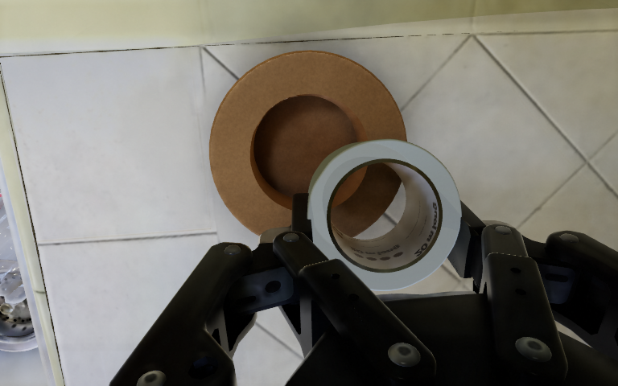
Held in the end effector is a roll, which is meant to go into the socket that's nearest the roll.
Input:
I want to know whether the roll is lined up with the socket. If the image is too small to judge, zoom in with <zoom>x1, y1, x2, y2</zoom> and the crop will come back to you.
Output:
<zoom>140, 0, 520, 380</zoom>
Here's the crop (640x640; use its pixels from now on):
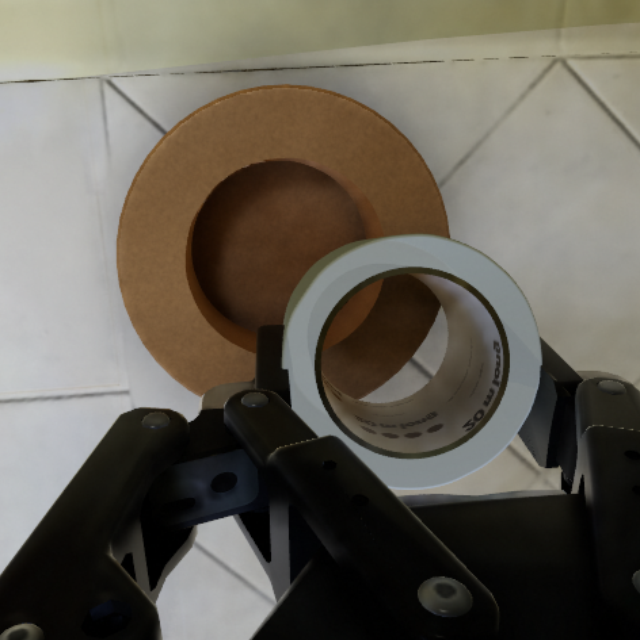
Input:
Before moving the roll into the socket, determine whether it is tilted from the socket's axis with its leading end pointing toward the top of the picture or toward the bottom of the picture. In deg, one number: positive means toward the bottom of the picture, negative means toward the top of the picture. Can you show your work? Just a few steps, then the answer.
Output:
Leading end at (379, 336)
30 mm back along its center line: (397, 352)
If it were straight, that would be at (407, 366)
The difference has a component of 13.5 px toward the top of the picture
At about 3.92 px/mm, that's 13.5 / 3.92 = 3.4 mm
Its rear end leans asin(3.4 / 30) = 7° that way, so its leading end points toward the bottom of the picture
Answer: +7
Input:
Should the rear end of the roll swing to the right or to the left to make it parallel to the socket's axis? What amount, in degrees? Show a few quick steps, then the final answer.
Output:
Leading end at (379, 336)
30 mm back along its center line: (397, 352)
If it were straight, that would be at (407, 366)
The difference has a component of 9.5 px to the left
At about 4.01 px/mm, that's 9.5 / 4.01 = 2.4 mm
Its rear end leans asin(2.4 / 30) = 5° that way, so its leading end points to the right
Answer: Right, 5°
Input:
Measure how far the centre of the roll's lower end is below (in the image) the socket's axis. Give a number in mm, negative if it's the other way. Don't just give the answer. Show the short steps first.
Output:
Leading end at (379, 336), socket at (286, 261)
Gap along the axis ≈ 5.8 mm
Pushed straight in, it lands at (375, 332)
Its miss has a component of 71.8 px toward the bottom of the picture
Scale that way ≈ 3.33 px/mm
Offset = 71.8 / 3.33 = 21.6 mm
Answer: +21.6
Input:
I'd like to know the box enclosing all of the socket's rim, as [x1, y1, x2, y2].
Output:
[185, 158, 385, 358]
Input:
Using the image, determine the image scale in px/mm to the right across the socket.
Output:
3.4
